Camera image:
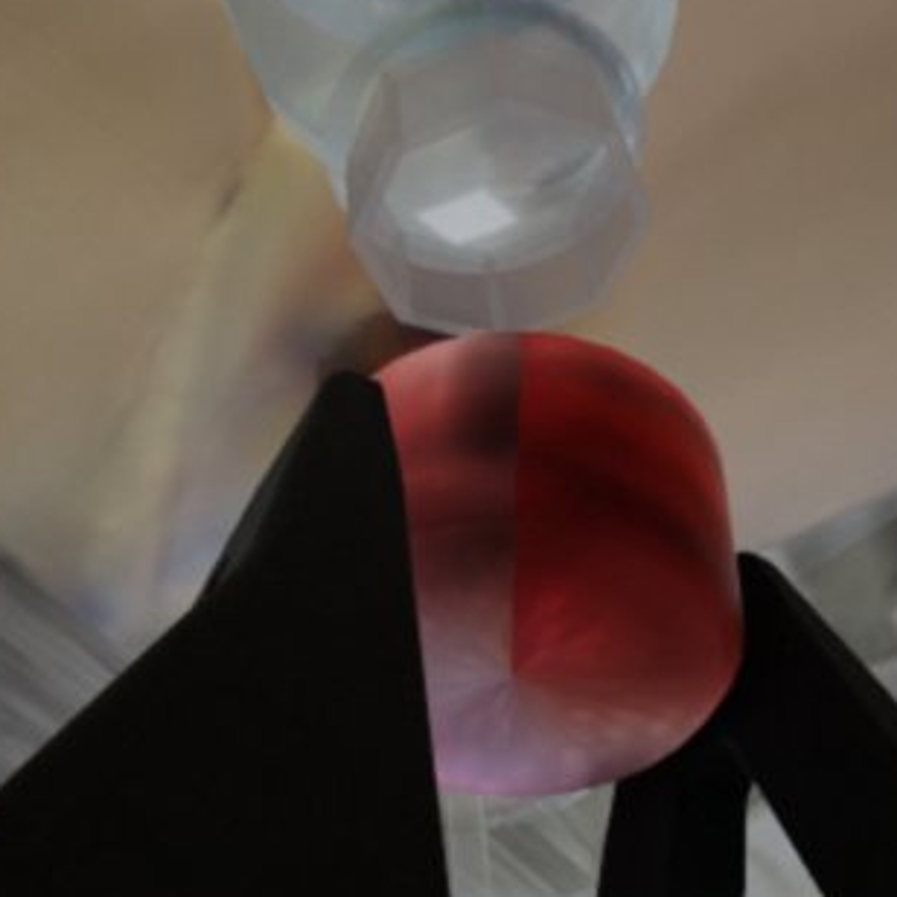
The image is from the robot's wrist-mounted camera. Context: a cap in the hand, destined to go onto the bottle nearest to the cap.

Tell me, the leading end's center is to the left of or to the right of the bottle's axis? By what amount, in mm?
2.6 mm left
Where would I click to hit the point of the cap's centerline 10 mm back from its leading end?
[516, 599]
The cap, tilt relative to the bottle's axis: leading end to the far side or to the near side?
Far side
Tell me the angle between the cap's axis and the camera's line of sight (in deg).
44
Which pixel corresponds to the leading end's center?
[518, 503]
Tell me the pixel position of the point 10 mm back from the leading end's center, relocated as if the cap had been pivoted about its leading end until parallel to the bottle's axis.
[535, 605]
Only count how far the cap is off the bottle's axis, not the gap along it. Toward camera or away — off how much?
5.7 mm away from the camera.
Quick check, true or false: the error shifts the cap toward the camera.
False
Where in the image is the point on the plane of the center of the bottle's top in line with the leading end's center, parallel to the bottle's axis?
[482, 284]
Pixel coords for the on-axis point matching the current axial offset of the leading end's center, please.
[543, 446]
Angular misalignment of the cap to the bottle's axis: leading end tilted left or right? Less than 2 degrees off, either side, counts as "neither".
Right
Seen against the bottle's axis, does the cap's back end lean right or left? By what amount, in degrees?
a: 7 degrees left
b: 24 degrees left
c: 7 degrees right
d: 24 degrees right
a
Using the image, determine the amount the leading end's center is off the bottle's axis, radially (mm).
6.3
